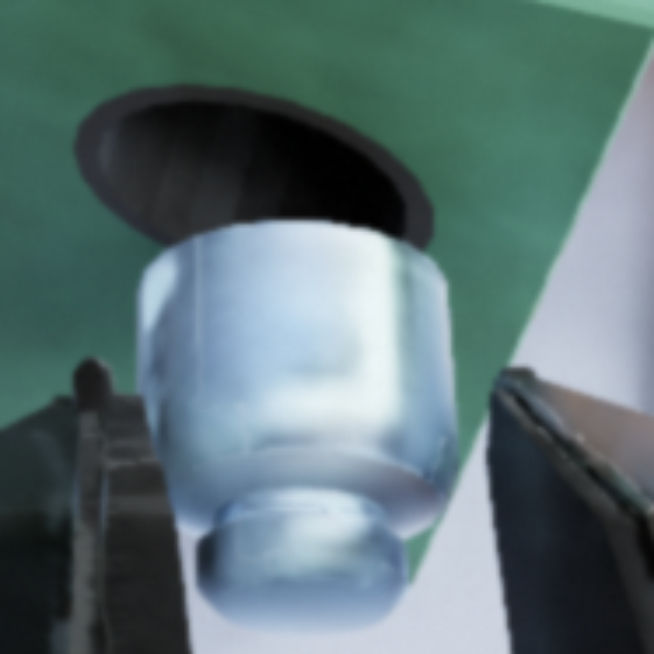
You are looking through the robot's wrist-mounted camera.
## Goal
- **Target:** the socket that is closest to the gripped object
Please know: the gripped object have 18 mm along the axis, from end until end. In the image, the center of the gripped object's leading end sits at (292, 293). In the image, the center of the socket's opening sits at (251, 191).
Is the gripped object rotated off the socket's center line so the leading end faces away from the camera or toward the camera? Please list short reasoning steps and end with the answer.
If it were straight, the gripped object would be seen about 63° from end-on
It's seen about 62° from end-on
Its back end leans 63 - 62 = 1° toward the camera, so its leading end points away from the camera
Final answer: Away

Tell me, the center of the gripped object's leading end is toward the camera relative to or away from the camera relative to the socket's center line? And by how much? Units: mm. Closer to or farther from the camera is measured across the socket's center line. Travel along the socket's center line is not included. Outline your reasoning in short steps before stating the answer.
Leading end at (292, 293), socket at (251, 191)
Gap along the axis ≈ 7.8 mm
Pushed straight in, it lands at (321, 177)
Its miss has a component of 31.5 px toward the camera
Scale that way ≈ 8.52 px/mm
Offset = 31.5 / 8.52 = 3.7 mm
Final answer: Toward, 3.7 mm

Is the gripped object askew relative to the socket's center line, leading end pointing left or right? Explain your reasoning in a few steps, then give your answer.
Leading end at (292, 293)
10 mm back along its center line: (297, 457)
If it were straight, that would be at (251, 452)
The difference has a component of 46.0 px right
At about 18.68 px/mm, that's 46.0 / 18.68 = 2.5 mm
Its back end leans asin(2.5 / 10) = 14° that way, so its leading end points left
Final answer: Left

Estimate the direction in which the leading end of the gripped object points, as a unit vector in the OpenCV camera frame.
[0.01, -0.85, 0.53]

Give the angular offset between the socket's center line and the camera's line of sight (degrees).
60°

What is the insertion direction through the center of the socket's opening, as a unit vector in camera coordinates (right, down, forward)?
[0.26, -0.83, 0.50]

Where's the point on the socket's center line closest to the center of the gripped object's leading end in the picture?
(220, 304)
